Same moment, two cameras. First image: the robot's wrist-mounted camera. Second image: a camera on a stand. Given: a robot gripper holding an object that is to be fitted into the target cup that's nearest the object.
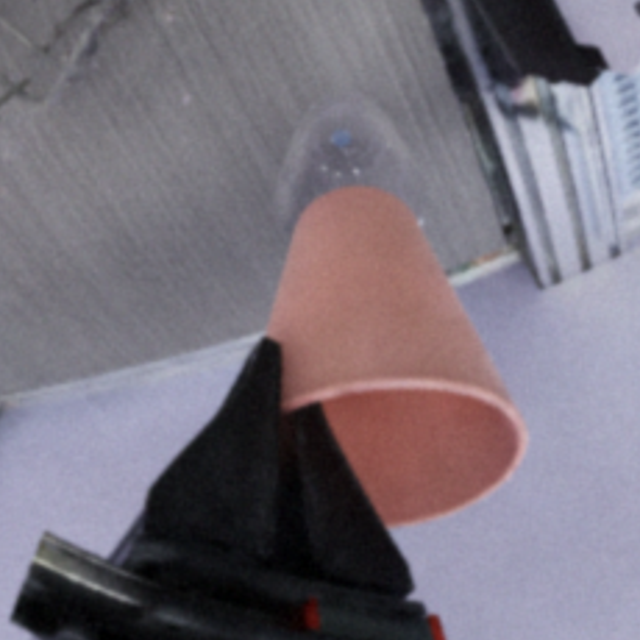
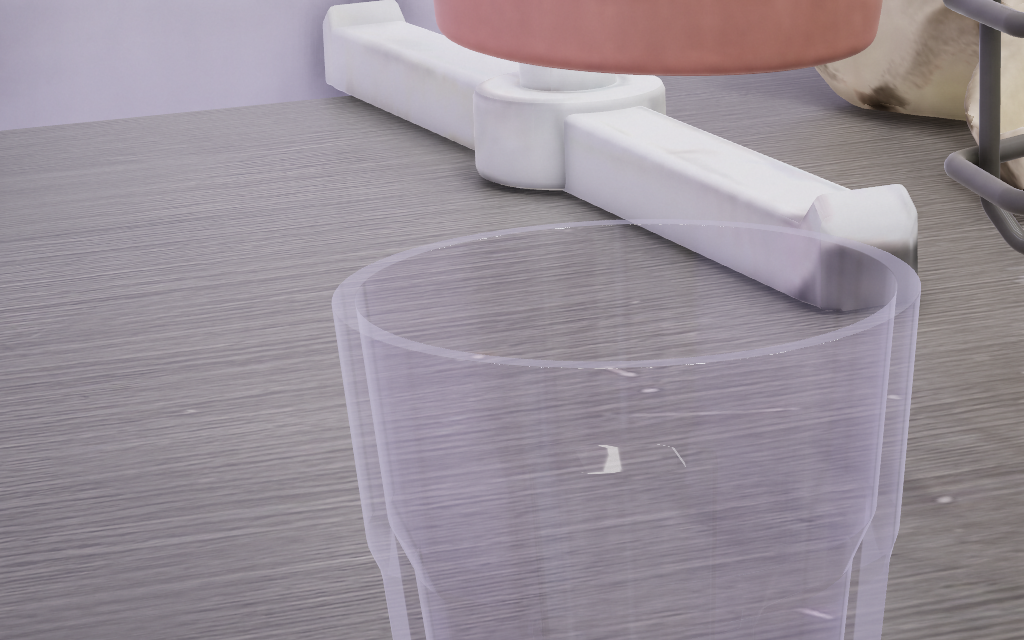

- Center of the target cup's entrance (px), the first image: (351, 207)
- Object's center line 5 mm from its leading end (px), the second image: (656, 6)
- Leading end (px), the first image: (356, 238)
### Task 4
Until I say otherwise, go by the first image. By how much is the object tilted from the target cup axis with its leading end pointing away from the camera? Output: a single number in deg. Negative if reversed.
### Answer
+3
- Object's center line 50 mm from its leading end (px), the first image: (364, 306)
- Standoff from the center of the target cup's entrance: 35.2 mm
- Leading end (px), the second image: (655, 42)
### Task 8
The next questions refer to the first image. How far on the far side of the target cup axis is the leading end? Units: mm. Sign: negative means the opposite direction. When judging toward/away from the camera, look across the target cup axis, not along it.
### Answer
-5.2
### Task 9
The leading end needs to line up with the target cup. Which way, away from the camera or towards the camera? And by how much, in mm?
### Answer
Away, 5.2 mm
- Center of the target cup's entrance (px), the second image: (625, 286)
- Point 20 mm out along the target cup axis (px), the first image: (353, 228)
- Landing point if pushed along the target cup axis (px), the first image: (352, 198)
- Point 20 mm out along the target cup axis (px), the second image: (621, 149)
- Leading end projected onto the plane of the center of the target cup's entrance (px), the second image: (662, 287)
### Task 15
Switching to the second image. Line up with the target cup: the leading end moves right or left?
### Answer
Left
